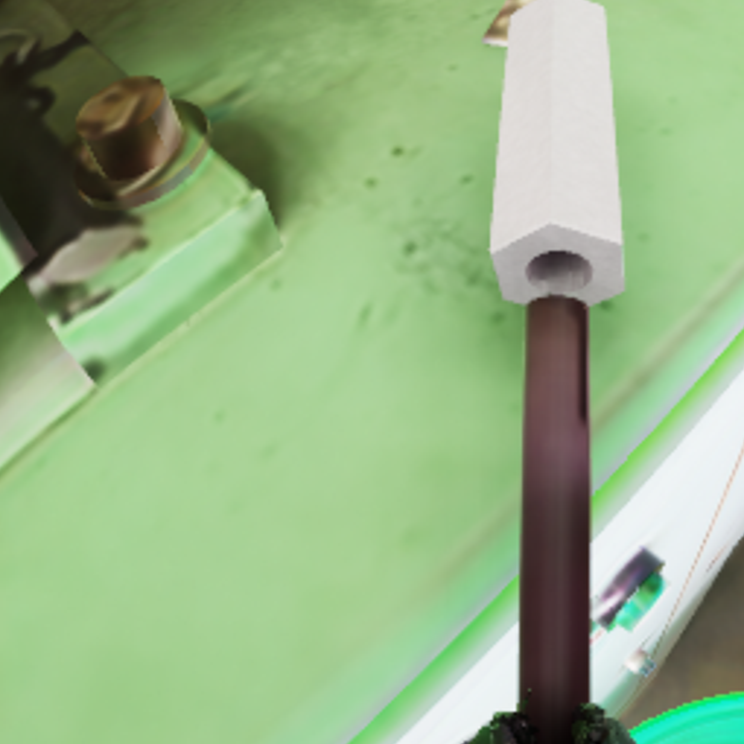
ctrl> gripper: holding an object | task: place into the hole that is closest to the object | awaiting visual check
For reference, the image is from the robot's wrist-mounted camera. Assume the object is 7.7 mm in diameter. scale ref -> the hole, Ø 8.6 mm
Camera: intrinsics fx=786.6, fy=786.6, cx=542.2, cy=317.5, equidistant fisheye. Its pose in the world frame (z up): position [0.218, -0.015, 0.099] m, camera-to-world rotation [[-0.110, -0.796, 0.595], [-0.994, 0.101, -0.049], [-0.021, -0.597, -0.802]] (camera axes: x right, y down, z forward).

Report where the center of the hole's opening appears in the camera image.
(559, 272)

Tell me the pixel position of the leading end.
(556, 309)

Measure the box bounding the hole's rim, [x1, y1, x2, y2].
[525, 250, 593, 293]

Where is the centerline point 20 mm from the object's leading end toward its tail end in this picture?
(555, 475)

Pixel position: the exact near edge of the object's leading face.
(556, 294)

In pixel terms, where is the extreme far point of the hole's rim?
(559, 294)

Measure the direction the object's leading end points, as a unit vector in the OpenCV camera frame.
[0.01, -0.91, 0.42]

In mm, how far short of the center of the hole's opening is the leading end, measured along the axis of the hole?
7.5 mm

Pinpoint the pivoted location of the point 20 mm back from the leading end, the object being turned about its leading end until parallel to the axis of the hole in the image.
(555, 462)

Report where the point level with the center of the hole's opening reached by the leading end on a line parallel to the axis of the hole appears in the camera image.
(557, 261)

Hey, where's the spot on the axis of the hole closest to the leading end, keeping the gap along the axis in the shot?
(559, 320)

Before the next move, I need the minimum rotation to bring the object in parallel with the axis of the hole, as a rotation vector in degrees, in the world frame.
[2, 12, 0]

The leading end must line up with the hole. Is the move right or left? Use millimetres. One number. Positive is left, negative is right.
-0.3

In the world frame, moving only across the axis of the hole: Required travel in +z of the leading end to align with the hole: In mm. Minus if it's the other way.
-2.2

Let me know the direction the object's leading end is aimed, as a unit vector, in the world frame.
[0.97, -0.12, 0.20]

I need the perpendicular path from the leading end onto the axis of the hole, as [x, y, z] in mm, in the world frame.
[0.0, -0.3, -2.2]

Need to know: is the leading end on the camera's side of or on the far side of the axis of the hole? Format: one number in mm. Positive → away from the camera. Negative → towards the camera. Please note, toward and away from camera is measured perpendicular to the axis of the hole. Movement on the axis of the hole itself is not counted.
-2.2

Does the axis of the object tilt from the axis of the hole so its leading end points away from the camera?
no

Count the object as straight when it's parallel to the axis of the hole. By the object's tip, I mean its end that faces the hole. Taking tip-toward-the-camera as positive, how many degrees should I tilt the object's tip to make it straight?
-12 degrees
